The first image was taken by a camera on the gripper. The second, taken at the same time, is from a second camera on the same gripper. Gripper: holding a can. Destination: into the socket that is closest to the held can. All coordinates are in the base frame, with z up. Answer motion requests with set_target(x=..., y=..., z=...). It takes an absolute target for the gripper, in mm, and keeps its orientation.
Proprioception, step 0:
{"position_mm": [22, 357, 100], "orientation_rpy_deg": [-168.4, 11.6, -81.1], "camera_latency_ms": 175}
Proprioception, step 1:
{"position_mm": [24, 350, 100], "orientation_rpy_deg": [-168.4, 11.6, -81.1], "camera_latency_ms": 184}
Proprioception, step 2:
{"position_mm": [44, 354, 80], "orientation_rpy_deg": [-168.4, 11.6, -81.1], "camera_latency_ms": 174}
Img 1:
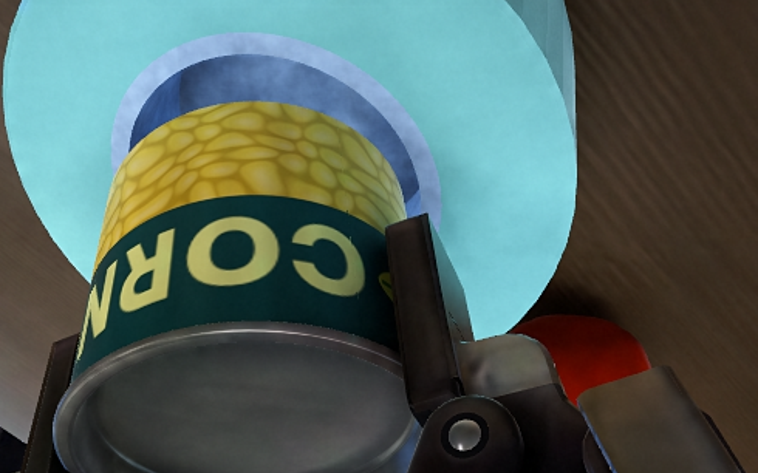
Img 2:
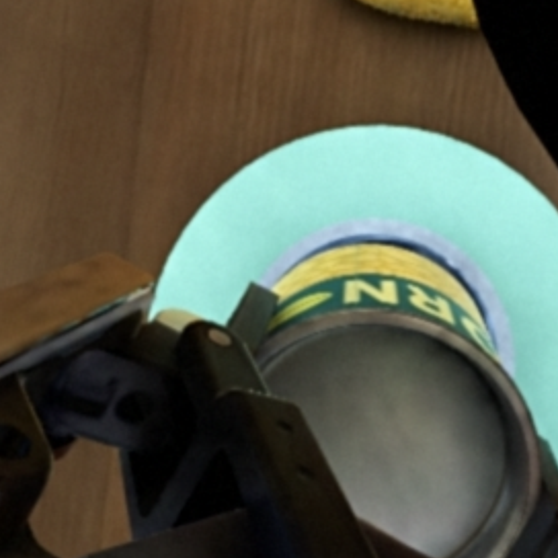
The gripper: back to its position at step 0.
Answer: set_target(x=22, y=357, z=100)
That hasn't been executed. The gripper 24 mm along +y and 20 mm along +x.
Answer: set_target(x=64, y=378, z=80)
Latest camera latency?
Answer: 174 ms
